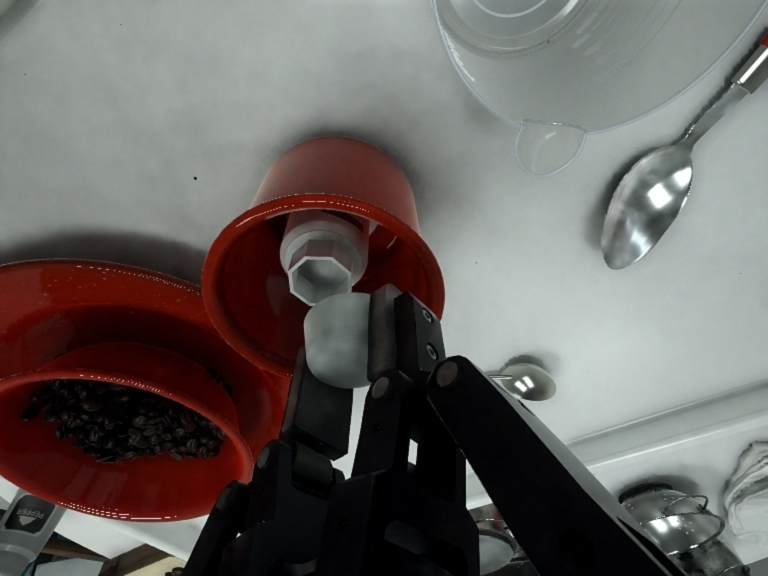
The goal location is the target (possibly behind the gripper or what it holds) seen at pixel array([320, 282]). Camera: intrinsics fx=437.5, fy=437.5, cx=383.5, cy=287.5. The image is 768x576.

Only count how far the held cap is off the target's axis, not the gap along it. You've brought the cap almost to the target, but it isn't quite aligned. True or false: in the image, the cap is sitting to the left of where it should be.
False
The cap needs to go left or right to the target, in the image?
Left
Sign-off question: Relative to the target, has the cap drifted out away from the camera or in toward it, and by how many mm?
In toward the camera, 5.6 mm
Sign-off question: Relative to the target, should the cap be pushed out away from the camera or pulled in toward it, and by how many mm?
Out away from the camera, 5.6 mm
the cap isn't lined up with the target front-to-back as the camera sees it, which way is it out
forward, toward the camera
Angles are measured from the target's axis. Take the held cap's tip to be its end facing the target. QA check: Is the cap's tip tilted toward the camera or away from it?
The tip is tilted 6° toward the camera.
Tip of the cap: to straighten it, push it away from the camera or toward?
Away
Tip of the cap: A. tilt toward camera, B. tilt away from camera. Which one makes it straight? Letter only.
B
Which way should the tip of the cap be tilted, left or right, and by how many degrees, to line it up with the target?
Right, 5 degrees
